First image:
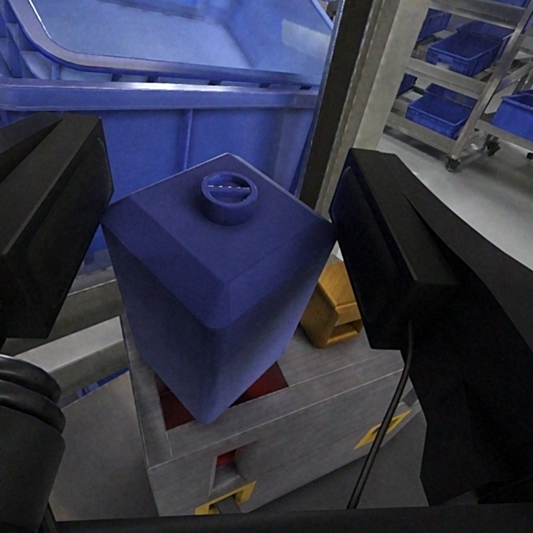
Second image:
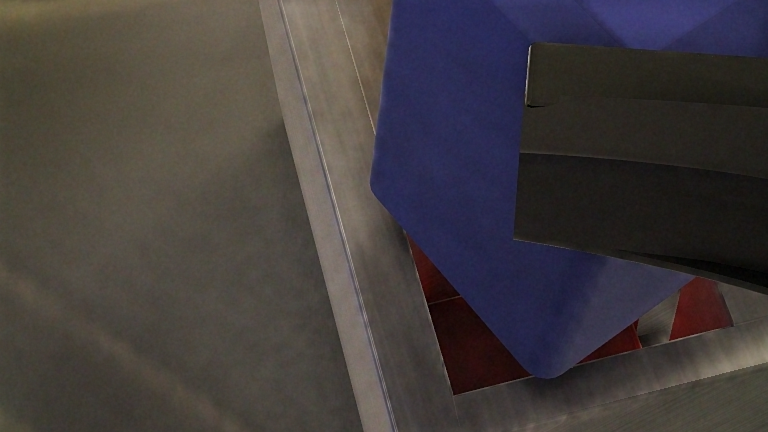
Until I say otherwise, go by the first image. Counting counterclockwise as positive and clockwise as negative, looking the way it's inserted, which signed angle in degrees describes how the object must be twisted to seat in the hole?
-24°
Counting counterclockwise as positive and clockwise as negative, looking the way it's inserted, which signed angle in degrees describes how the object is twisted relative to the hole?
24°
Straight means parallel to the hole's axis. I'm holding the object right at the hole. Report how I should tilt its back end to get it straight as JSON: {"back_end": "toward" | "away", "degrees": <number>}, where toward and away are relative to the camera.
{"back_end": "away", "degrees": 7}
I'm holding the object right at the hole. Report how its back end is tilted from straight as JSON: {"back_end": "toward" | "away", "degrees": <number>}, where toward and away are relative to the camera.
{"back_end": "toward", "degrees": 7}
